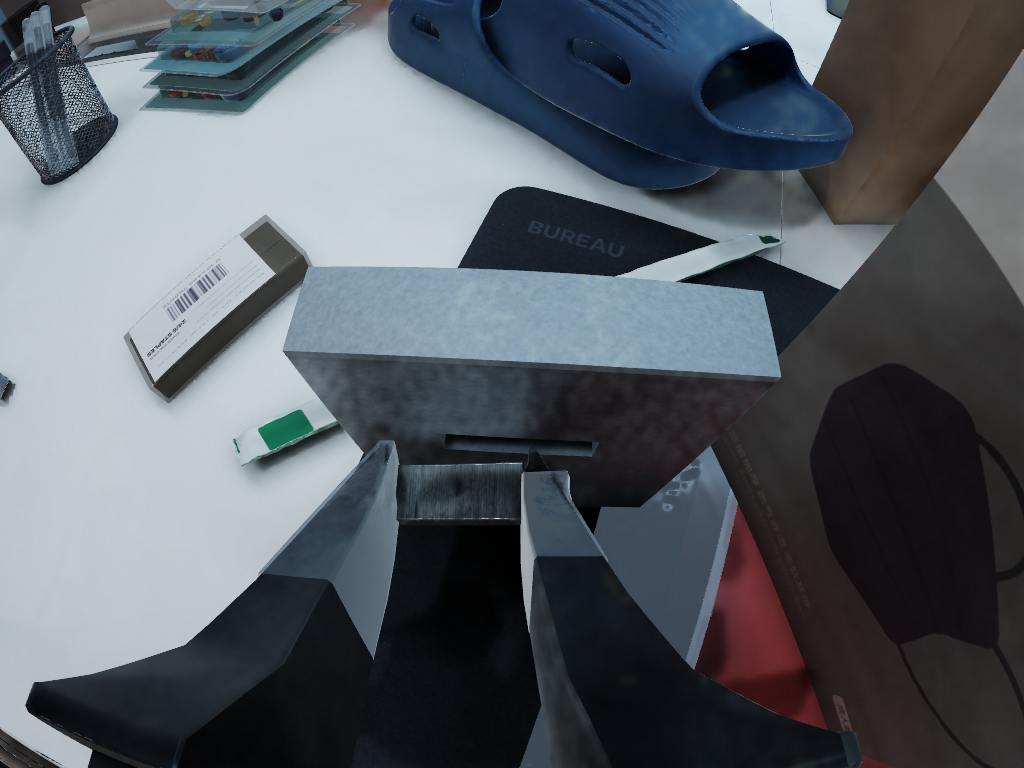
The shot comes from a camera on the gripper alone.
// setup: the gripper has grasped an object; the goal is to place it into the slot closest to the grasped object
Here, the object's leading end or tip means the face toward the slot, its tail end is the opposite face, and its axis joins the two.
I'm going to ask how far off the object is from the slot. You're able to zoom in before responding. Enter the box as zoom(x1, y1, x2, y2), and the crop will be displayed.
zoom(320, 270, 730, 680)
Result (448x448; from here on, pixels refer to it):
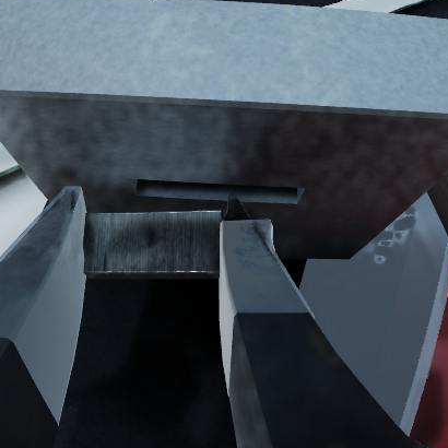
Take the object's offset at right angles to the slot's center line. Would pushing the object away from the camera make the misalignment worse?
Yes
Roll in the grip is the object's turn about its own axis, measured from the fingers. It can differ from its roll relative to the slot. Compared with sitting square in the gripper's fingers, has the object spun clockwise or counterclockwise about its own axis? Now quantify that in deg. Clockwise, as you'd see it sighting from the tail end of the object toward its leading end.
counterclockwise, 10°
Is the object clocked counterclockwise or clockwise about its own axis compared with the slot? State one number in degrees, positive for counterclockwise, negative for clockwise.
10
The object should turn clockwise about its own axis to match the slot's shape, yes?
yes
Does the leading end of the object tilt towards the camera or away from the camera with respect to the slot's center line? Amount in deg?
away, 1°
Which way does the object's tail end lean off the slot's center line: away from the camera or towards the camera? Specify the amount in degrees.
towards, 1°
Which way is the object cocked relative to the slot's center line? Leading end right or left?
left
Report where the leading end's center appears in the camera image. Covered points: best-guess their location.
x=150, y=215
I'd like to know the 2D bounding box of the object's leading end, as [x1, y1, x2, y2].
[76, 208, 225, 221]
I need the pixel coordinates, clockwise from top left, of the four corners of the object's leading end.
x=76, y=212, x=220, y=208, x=225, y=217, x=87, y=221
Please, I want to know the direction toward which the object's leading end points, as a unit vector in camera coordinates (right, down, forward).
[0.01, -0.89, 0.45]
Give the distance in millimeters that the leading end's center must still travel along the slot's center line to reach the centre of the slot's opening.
5 mm
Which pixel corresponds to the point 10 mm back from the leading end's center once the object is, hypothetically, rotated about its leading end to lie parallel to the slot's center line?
x=145, y=263
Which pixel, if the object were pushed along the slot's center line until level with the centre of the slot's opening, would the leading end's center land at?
x=152, y=192
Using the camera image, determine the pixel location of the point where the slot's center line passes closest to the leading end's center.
x=215, y=216
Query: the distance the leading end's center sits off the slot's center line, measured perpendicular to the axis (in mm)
13 mm
